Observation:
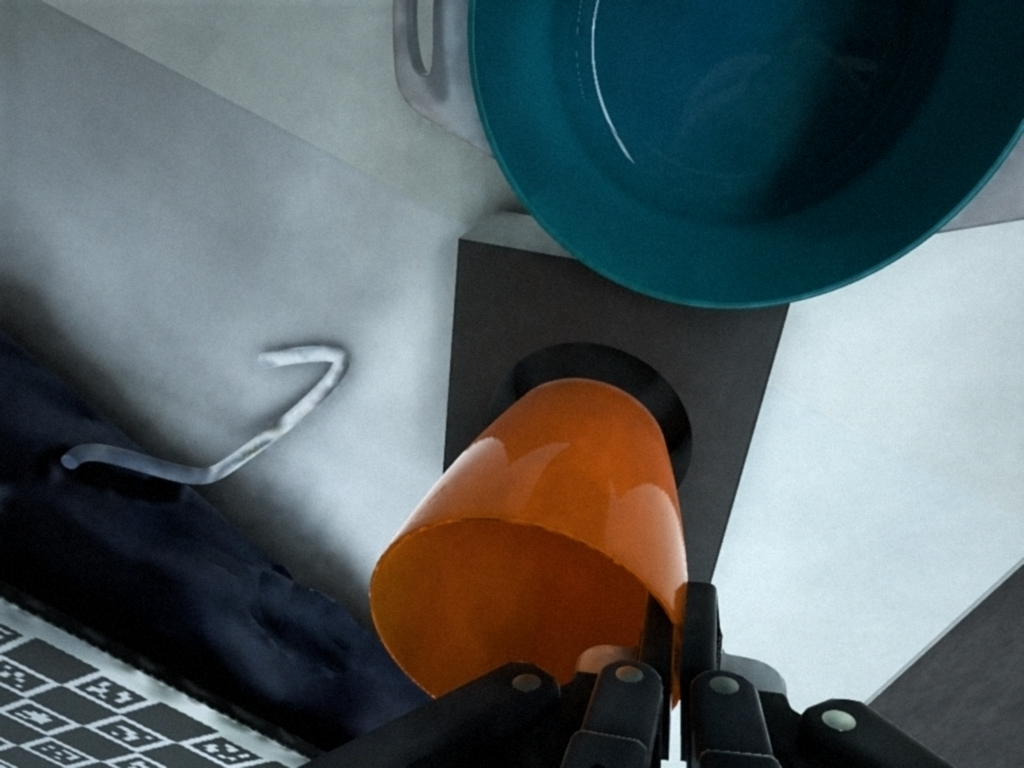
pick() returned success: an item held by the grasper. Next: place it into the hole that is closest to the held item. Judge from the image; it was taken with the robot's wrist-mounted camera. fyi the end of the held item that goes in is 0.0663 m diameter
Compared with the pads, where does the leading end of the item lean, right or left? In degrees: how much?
3° right
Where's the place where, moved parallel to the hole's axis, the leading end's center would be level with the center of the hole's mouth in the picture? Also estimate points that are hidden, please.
(587, 439)
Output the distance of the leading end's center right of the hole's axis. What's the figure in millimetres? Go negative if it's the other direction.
0.4
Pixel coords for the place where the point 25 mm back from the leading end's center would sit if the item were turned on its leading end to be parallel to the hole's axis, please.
(569, 487)
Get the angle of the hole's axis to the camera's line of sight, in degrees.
31
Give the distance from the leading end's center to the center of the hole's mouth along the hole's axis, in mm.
4.1
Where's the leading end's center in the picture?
(585, 445)
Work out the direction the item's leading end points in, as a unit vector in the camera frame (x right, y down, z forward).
[0.27, -0.52, 0.81]
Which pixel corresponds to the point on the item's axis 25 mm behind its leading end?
(568, 495)
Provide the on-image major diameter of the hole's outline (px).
209
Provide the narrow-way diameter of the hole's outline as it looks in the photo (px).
178
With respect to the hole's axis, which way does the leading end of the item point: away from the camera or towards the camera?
towards
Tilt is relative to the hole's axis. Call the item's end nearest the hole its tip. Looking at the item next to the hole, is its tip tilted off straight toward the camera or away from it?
Its tip is tilted off toward the camera.
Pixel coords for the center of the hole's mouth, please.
(586, 438)
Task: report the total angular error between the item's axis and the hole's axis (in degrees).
7
